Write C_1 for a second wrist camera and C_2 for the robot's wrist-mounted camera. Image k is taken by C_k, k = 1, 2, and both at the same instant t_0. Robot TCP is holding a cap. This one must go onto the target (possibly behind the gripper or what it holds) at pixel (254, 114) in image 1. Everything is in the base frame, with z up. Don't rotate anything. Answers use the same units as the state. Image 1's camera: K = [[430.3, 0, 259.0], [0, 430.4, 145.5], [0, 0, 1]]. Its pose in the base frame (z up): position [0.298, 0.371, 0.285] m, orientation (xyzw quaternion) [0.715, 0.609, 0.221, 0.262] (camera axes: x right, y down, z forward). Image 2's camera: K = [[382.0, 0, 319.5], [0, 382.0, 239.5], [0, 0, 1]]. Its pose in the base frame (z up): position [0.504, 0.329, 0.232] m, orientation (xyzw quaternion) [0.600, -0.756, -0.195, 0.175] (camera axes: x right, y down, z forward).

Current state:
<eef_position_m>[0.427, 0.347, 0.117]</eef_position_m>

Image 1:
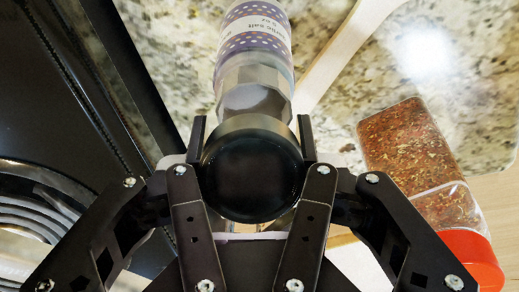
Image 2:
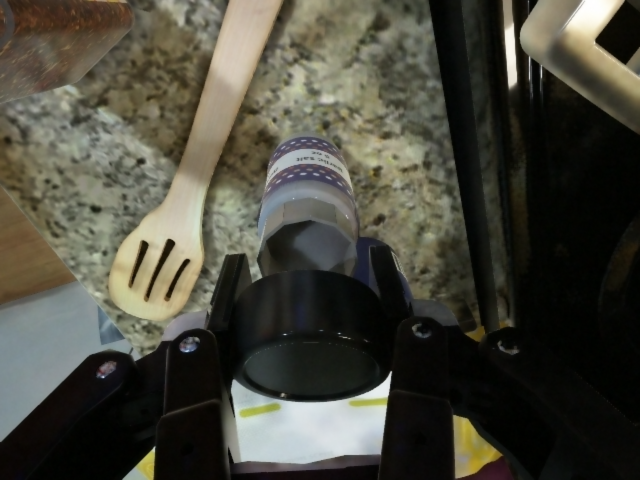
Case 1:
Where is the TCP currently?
[0.427, 0.347, 0.117]
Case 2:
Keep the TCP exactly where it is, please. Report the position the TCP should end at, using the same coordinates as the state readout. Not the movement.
[0.427, 0.347, 0.117]
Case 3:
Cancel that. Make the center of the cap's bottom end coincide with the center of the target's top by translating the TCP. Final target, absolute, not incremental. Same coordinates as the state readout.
[0.425, 0.348, 0.086]
